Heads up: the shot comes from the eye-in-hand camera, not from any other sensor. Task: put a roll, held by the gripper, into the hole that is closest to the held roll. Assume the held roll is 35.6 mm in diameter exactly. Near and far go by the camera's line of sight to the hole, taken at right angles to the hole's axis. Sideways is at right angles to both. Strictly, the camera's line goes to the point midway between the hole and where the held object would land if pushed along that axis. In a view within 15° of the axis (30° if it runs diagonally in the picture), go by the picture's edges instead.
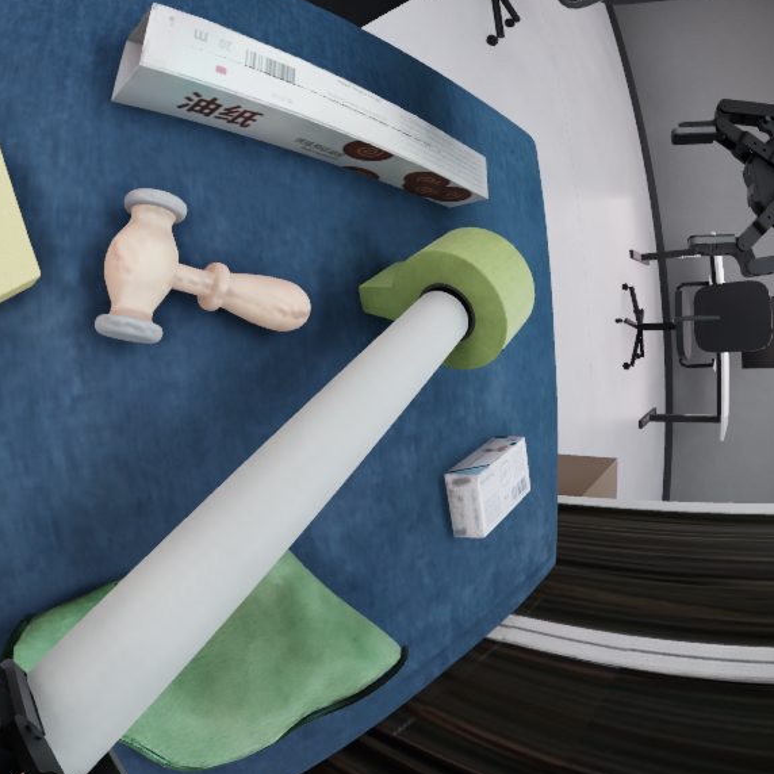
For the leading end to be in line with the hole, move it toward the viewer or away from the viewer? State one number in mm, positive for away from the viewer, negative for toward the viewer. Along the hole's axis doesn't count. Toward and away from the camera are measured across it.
-0.9

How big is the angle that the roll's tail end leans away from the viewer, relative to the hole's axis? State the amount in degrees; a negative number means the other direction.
-6
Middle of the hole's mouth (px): (446, 313)
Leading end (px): (441, 317)
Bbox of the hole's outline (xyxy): [421, 286, 472, 338]
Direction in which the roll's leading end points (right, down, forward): [0.49, -0.50, 0.72]
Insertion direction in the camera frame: [0.57, -0.50, 0.65]
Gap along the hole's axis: 4.6 mm
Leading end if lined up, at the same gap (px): (442, 316)
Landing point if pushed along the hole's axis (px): (445, 314)
